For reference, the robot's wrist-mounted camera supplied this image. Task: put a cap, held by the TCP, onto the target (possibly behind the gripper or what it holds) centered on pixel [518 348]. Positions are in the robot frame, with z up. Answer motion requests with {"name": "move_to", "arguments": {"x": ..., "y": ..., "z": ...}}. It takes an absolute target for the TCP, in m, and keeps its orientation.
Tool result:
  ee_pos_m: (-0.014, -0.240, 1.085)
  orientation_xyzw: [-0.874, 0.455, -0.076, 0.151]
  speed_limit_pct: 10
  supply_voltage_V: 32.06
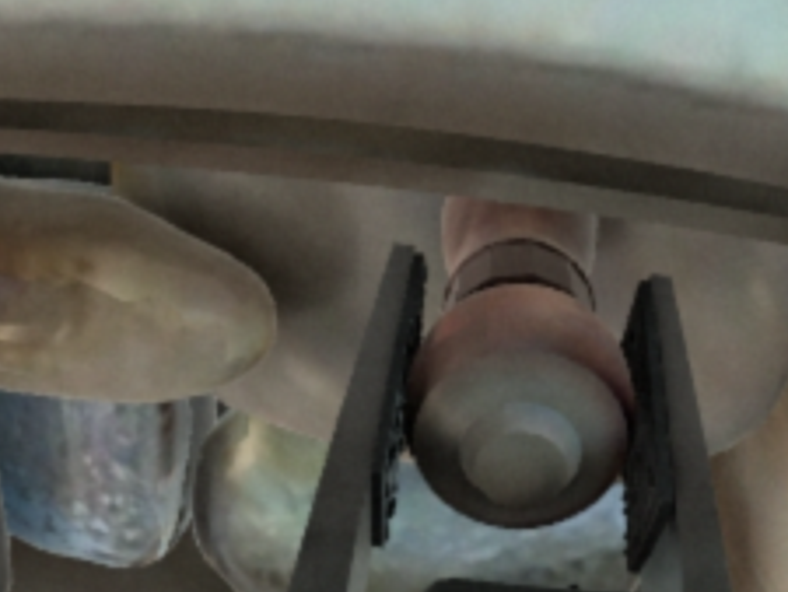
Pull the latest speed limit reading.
10%

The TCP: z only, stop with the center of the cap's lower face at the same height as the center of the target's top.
{"name": "move_to", "arguments": {"x": -0.014, "y": -0.240, "z": 1.061}}

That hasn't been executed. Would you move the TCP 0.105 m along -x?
{"name": "move_to", "arguments": {"x": -0.119, "y": -0.240, "z": 1.085}}
